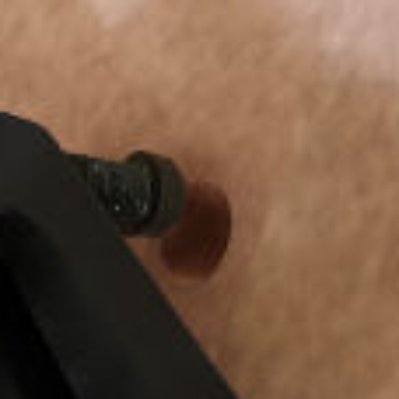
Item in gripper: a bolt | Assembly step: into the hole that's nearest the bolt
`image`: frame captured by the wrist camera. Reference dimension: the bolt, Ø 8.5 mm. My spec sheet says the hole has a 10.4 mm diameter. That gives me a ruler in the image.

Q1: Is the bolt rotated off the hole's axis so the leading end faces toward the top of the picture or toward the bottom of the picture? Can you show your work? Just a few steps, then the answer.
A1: Leading end at (167, 199)
10 mm back along its center line: (84, 185)
If it were straight, that would be at (88, 178)
The difference has a component of 7.3 px toward the bottom of the picture
At about 10.48 px/mm, that's 7.3 / 10.48 = 0.7 mm
Its back end leans asin(0.7 / 10) = 4° that way, so its leading end points toward the top of the picture
So: up

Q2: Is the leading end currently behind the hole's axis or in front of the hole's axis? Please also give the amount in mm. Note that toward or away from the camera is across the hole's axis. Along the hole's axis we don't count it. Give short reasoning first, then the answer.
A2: Leading end at (167, 199), hole at (195, 231)
Gap along the axis ≈ 2.2 mm
Pushed straight in, it lands at (184, 203)
Its miss has a component of 17.0 px away from the viewer
Scale that way ≈ 6.53 px/mm
Offset = 17.0 / 6.53 = 2.6 mm
So: behind, 2.6 mm
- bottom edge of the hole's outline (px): (182, 283)
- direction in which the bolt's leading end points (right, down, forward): [0.83, 0.16, 0.53]
